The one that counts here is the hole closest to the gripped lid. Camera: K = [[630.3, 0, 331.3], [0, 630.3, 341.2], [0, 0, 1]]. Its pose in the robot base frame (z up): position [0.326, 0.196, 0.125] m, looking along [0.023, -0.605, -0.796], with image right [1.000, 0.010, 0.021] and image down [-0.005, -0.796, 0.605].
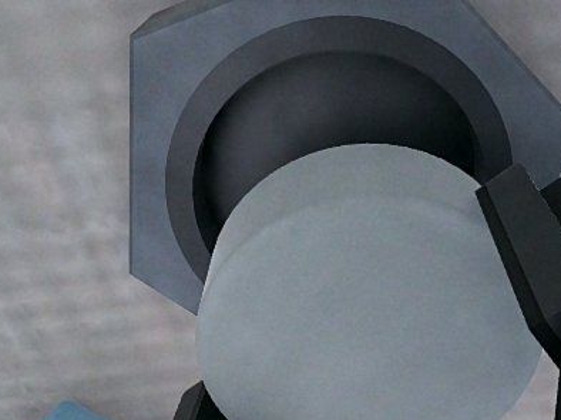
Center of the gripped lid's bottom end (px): [362, 289]
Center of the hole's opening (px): [339, 206]
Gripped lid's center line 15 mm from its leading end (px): [368, 345]
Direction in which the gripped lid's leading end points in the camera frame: [-0.02, -0.62, 0.79]
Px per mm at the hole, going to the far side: 5.0
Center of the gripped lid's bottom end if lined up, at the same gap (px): [343, 255]
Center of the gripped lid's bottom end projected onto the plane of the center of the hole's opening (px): [357, 238]

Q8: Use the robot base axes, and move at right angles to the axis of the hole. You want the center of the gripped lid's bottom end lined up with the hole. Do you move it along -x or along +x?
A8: -x

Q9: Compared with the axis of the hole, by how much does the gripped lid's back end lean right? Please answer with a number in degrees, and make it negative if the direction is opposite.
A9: 0

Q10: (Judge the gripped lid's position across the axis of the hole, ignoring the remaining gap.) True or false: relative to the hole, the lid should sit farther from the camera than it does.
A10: False

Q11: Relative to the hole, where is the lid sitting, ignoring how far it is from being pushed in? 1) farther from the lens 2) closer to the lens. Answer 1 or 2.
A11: 1

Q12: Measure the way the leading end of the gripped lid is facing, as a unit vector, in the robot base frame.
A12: [0.00, 0.01, -1.00]

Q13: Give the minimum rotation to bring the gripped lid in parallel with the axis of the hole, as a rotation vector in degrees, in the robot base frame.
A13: [-1, 0, 0]

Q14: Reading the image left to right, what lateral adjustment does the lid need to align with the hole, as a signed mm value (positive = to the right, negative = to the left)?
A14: -2.7 mm

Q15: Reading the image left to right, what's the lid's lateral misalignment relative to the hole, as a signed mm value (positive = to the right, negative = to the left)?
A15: +2.7 mm

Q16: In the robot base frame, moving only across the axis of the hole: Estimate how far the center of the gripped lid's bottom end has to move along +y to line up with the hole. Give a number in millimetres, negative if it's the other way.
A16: 6.6

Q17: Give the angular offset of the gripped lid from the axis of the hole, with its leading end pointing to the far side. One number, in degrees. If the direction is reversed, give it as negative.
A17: -1

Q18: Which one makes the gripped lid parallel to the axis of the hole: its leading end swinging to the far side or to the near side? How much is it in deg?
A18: Far side, 1°
